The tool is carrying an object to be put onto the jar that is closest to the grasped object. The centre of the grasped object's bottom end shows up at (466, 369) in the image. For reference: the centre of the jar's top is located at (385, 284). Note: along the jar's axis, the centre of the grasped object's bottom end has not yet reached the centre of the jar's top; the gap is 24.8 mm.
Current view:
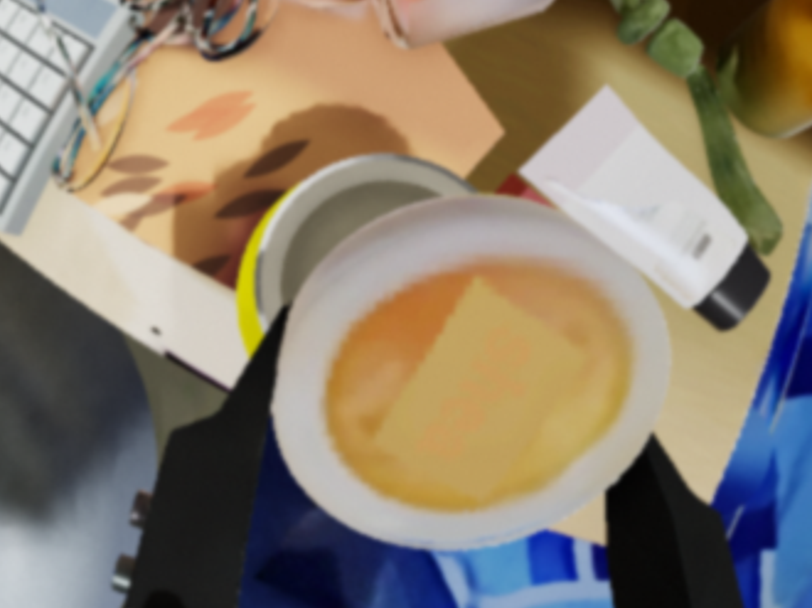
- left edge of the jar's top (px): (253, 278)
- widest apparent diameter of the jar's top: 267 px
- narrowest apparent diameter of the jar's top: 259 px
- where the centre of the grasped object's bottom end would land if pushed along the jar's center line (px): (455, 357)
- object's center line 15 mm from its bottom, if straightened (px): (477, 380)
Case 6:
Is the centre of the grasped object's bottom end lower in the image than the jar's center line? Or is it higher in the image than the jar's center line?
lower
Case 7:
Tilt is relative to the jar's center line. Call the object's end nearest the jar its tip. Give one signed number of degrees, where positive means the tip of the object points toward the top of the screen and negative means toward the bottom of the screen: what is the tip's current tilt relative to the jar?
26
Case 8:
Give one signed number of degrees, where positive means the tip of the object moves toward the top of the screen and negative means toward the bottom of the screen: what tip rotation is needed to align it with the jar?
-26
